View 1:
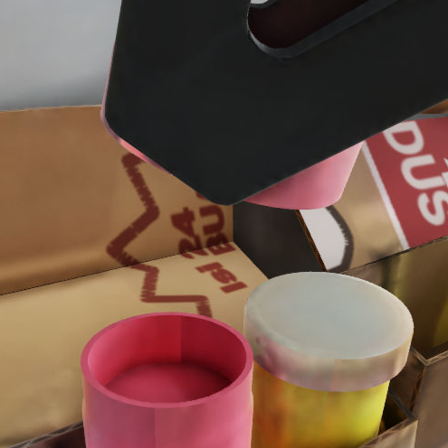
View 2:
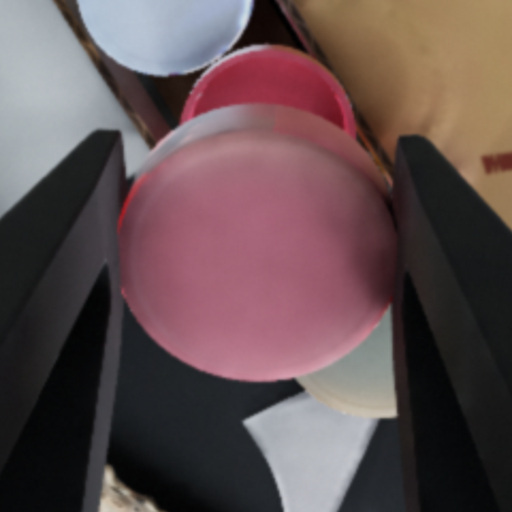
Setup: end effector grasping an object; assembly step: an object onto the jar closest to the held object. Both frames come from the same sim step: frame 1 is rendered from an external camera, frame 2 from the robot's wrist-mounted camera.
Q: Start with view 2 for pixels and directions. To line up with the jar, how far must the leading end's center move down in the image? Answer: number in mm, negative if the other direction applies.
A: -7.4
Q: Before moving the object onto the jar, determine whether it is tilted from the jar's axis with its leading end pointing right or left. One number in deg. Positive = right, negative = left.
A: 0.8
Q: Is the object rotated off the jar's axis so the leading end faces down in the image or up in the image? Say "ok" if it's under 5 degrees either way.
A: up
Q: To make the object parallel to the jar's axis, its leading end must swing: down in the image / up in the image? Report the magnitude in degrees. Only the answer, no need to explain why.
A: 14.3 degrees down
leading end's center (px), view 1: (226,152)
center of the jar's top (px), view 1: (169,354)
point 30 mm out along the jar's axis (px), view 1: (165,155)
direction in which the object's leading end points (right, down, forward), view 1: [-0.35, 0.80, 0.48]
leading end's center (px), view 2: (259,229)
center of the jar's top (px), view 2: (267,138)
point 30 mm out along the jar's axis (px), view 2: (266,163)
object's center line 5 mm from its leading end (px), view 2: (258,248)
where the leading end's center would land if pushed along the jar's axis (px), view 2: (261,190)
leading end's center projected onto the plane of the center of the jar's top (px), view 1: (219,357)
